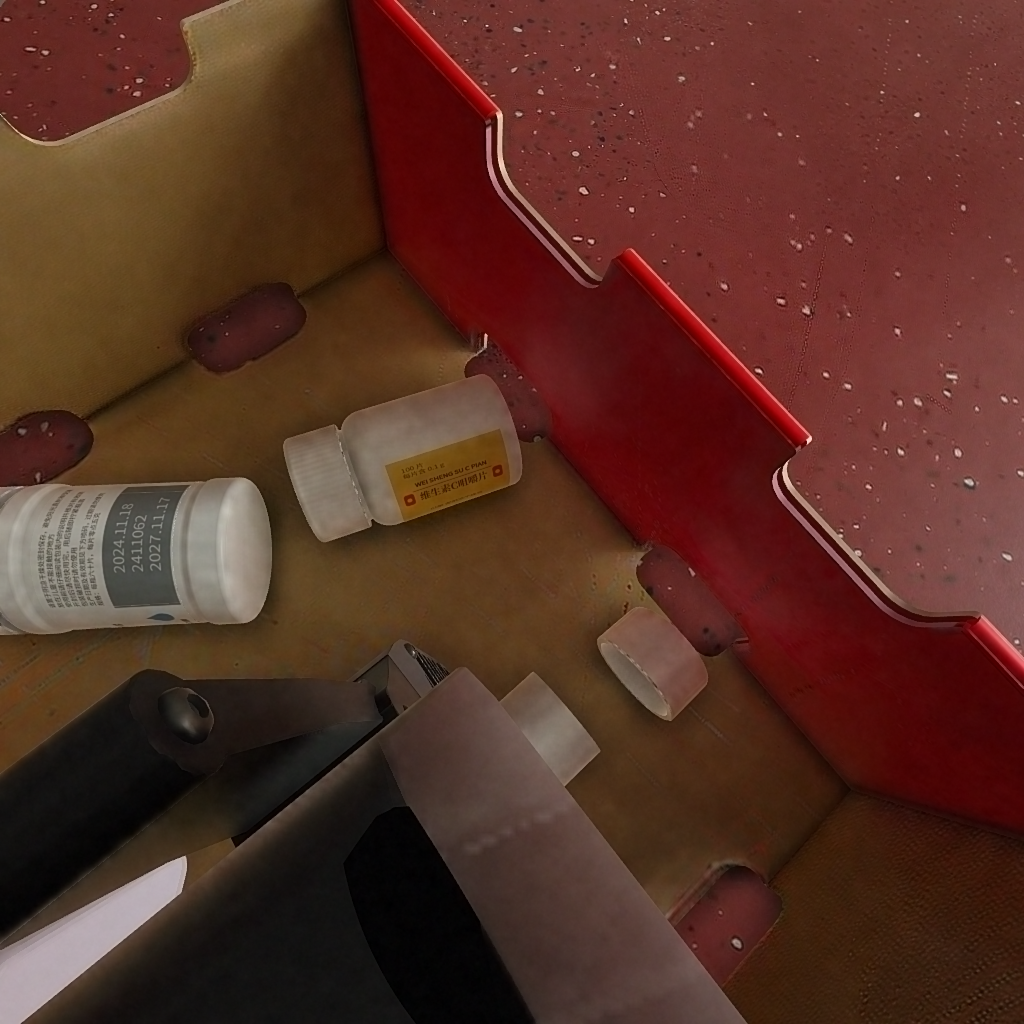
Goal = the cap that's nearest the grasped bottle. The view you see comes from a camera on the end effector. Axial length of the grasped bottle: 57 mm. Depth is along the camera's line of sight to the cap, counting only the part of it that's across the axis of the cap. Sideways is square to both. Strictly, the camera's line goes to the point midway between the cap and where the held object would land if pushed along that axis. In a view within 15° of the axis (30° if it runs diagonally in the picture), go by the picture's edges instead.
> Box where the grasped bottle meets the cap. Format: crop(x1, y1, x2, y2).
crop(400, 480, 690, 770)
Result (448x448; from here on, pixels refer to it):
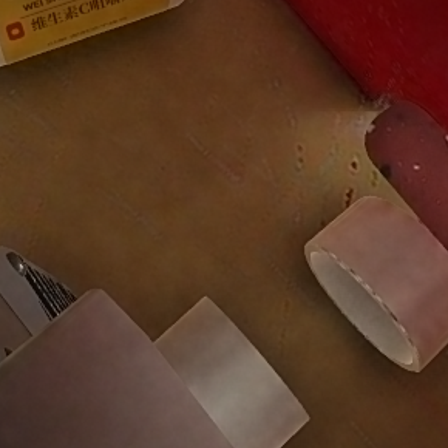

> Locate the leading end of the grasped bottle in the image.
(255, 356)

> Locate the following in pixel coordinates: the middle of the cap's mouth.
(359, 307)

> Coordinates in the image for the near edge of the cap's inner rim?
(372, 296)

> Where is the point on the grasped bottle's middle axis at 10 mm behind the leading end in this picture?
(211, 397)

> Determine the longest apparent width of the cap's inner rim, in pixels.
149

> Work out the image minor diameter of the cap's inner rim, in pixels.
31

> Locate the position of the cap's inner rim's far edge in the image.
(348, 316)

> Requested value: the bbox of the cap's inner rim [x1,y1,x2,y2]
[310, 251, 412, 364]

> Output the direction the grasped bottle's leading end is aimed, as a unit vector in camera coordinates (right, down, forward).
[0.76, -0.62, 0.20]

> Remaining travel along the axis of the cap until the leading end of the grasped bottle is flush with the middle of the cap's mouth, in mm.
22 mm

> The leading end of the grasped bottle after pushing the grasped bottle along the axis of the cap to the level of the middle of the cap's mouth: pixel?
(350, 270)

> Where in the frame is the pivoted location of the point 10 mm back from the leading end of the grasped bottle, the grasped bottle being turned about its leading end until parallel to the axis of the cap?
(211, 396)

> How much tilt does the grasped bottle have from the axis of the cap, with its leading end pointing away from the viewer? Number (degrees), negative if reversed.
-3

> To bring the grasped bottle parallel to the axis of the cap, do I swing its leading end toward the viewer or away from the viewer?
away

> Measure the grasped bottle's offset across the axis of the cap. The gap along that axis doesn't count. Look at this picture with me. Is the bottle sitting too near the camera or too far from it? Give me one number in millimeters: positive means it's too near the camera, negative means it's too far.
+14 mm

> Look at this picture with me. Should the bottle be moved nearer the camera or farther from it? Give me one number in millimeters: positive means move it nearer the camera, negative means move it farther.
-14 mm
